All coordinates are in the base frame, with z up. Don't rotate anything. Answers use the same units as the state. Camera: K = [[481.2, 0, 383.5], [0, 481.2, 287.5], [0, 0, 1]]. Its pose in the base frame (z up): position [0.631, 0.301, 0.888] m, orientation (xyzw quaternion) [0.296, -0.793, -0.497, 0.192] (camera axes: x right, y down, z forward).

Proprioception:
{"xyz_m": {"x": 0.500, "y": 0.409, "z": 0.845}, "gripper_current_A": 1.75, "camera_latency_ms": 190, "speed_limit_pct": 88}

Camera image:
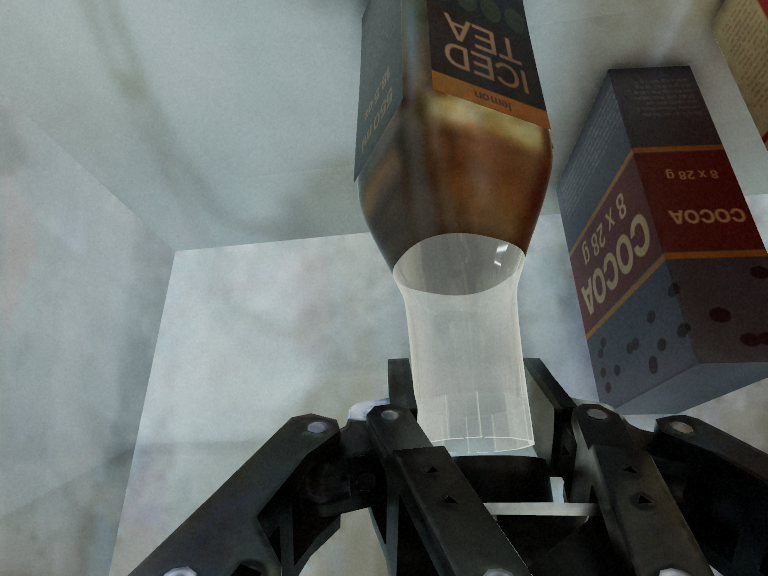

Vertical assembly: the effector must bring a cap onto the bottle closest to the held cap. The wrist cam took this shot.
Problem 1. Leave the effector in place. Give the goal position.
{"x": 0.500, "y": 0.409, "z": 0.845}
